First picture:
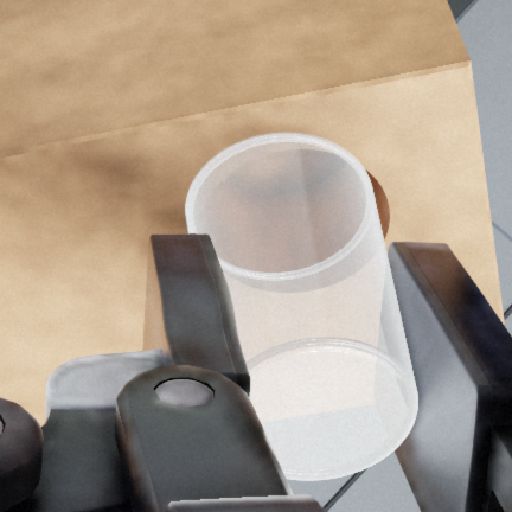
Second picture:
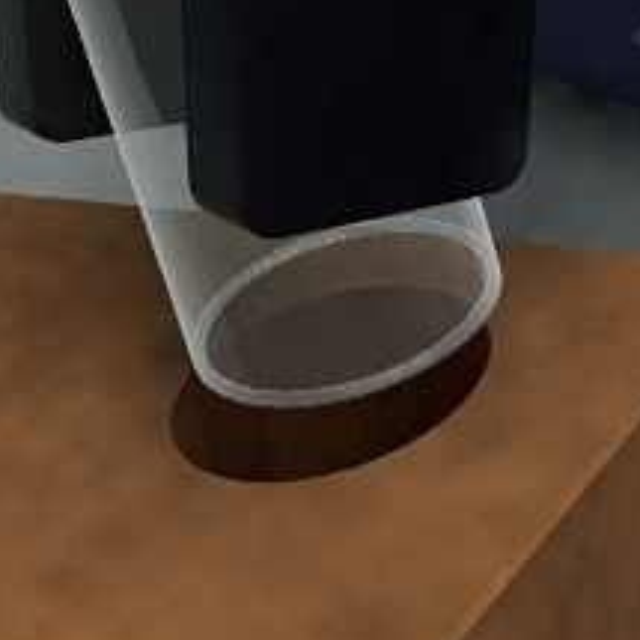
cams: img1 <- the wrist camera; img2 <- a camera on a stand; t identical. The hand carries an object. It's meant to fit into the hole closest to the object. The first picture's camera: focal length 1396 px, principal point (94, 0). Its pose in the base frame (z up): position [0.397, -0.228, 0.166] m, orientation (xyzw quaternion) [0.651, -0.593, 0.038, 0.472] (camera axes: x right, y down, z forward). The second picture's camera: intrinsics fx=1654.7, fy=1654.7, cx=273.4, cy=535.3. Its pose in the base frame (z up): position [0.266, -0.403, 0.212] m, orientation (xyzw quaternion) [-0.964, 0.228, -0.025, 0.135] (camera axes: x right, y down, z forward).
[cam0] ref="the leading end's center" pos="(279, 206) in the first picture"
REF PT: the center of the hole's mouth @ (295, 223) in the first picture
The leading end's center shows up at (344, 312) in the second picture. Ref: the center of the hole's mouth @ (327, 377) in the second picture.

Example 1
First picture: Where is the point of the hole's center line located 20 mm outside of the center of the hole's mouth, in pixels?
(315, 336)
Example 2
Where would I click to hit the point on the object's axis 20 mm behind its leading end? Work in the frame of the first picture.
(300, 320)
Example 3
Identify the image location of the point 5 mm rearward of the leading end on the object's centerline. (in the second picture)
(326, 256)
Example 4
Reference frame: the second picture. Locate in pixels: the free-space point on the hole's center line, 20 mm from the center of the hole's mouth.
(244, 135)
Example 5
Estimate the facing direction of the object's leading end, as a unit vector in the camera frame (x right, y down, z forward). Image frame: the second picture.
[0.29, 0.76, 0.59]
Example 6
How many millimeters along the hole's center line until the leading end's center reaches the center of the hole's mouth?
2.2 mm
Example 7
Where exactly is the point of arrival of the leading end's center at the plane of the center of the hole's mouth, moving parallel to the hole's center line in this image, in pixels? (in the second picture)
(352, 336)
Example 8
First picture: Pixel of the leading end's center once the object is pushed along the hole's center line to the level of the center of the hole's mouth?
(277, 195)
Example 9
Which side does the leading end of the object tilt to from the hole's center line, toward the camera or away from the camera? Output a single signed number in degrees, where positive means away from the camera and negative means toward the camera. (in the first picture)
0
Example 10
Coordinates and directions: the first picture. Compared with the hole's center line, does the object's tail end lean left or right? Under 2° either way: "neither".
neither
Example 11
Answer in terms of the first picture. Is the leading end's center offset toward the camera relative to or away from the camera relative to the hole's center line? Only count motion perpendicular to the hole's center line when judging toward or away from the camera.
Toward
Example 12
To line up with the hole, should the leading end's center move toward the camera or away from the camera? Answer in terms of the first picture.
Away
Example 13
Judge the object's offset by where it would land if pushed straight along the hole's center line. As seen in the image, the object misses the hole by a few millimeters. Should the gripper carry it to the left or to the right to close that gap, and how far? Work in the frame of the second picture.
To the left, 2.8 mm
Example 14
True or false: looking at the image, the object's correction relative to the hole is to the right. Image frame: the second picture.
False
